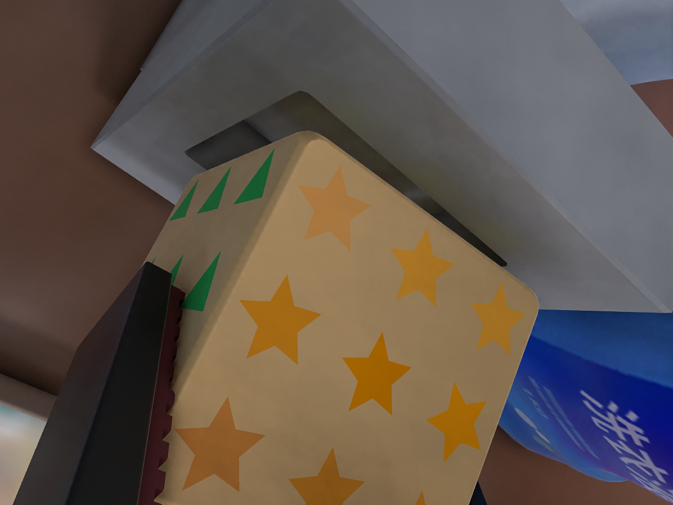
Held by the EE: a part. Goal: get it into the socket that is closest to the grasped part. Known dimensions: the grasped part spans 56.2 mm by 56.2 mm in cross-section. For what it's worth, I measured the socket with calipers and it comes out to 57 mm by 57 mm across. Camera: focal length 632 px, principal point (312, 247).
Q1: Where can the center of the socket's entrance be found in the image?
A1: (332, 204)

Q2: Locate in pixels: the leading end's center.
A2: (351, 228)

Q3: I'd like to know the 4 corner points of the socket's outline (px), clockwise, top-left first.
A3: (182, 152), (302, 88), (511, 266), (349, 273)

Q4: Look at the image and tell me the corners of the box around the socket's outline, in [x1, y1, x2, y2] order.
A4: [182, 88, 511, 273]

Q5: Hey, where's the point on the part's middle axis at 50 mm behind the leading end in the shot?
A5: (241, 464)

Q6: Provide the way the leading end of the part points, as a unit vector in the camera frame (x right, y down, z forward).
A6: [0.42, -0.87, 0.26]

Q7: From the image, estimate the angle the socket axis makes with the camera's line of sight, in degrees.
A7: 67°

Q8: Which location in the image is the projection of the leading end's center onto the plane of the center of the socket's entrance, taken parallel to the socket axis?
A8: (366, 199)

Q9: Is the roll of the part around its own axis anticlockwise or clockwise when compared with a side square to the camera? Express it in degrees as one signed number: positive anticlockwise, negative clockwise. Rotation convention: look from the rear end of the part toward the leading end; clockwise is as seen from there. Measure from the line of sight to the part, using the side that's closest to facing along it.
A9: -27

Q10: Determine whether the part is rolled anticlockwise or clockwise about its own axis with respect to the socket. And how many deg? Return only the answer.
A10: anticlockwise, 2°

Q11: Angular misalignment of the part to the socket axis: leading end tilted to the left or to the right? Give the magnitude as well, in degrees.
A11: left, 1°

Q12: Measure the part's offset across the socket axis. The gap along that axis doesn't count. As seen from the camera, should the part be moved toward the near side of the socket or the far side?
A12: far

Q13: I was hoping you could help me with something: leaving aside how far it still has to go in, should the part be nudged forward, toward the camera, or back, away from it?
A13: back

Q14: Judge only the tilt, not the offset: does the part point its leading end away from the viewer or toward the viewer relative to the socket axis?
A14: toward

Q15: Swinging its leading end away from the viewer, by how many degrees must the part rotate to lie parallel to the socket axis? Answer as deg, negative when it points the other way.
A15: +4
